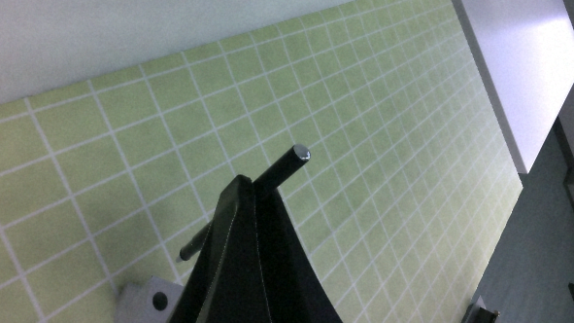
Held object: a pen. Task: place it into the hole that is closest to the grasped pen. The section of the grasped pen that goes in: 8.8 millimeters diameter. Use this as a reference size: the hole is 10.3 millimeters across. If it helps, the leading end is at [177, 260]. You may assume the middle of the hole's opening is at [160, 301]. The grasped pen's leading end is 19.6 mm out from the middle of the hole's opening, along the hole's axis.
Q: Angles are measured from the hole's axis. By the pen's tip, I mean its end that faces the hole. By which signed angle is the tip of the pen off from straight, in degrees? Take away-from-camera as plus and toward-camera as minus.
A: +24°

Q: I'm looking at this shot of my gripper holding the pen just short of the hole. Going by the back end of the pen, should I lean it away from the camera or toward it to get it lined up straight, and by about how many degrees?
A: Away from the camera, 24°

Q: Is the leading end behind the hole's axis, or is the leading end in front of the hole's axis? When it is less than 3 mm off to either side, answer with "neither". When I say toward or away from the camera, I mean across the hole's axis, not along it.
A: Behind

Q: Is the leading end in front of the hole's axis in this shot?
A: No
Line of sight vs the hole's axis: 41°
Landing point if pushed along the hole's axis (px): [162, 279]
